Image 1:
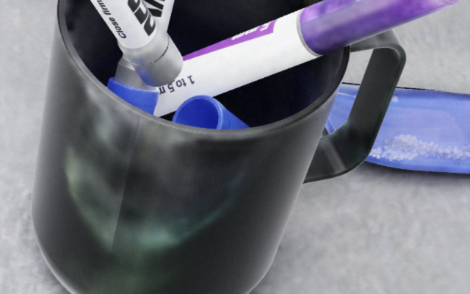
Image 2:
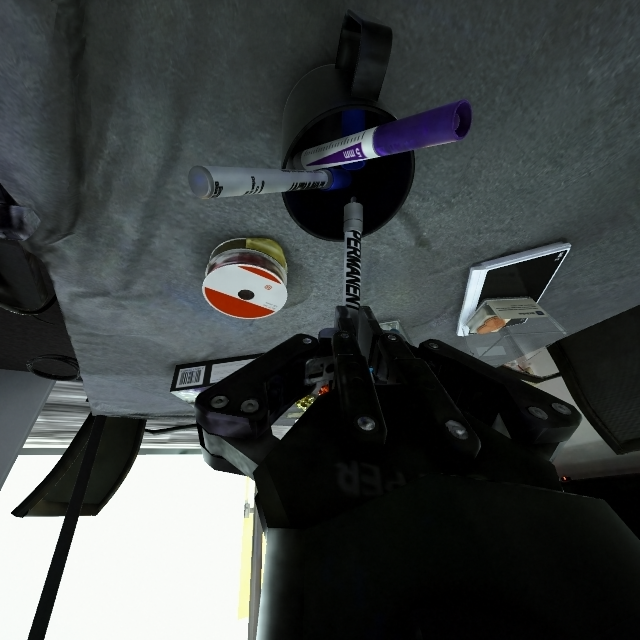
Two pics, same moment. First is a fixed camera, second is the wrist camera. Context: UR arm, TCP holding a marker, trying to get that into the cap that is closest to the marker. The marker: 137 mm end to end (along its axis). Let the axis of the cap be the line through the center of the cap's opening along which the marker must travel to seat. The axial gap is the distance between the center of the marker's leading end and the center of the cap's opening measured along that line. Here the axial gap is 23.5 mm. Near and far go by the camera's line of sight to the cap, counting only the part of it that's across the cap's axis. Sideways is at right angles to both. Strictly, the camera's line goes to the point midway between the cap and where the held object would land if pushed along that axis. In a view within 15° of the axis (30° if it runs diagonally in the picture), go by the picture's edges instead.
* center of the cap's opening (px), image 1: [196, 121]
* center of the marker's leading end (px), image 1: [170, 81]
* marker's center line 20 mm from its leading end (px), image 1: [145, 43]
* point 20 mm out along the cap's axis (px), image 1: [163, 98]
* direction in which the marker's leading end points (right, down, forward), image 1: [0.31, 0.48, 0.82]
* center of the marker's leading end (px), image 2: [353, 196]
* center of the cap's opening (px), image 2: [353, 164]
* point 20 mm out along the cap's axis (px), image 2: [353, 194]
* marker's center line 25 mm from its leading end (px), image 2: [352, 231]
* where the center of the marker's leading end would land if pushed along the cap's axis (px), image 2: [353, 161]
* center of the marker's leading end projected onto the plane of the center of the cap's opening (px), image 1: [209, 109]

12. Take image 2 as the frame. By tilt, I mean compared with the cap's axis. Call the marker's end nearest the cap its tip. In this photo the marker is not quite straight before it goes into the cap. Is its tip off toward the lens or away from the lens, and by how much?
Away from the lens, 12°

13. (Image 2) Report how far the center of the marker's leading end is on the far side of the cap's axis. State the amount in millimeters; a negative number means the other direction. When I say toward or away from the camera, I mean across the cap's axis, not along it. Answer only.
-5.1

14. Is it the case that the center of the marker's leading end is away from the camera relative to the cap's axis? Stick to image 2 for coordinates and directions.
no

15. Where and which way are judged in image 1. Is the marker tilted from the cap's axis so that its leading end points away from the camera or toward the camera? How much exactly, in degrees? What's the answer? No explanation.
0°
